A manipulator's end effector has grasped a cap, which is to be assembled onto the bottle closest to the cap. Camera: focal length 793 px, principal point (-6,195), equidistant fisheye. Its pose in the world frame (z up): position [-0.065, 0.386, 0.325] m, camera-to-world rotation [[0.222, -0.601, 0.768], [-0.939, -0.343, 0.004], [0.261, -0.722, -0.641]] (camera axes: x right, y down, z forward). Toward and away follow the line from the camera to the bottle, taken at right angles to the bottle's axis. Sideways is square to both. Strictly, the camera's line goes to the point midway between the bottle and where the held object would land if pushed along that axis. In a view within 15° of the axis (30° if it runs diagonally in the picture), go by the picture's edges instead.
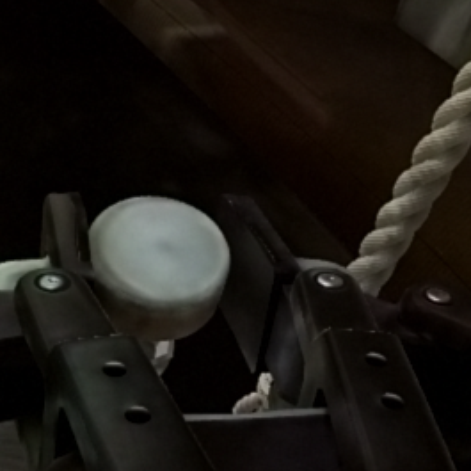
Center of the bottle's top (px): (129,325)
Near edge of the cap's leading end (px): (122,335)
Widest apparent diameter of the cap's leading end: 140 px
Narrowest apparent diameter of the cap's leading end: 111 px
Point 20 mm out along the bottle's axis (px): (164,268)
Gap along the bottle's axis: 18.8 mm
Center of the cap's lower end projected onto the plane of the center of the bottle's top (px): (117,337)
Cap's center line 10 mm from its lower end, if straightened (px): (169,250)
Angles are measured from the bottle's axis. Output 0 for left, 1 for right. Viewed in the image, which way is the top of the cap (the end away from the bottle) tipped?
0
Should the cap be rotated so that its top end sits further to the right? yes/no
yes
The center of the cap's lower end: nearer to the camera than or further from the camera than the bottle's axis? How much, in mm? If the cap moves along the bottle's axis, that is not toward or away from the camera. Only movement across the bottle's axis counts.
Nearer, 5.3 mm
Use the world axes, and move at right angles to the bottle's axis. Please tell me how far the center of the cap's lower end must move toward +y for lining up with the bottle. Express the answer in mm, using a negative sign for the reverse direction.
-2.4
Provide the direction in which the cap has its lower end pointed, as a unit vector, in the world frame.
[0.15, -0.24, -0.96]
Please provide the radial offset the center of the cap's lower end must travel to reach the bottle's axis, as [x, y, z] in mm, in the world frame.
[4.8, -2.4, 0.0]
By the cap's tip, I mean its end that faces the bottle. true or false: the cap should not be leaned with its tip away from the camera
true
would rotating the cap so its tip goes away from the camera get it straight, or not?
no
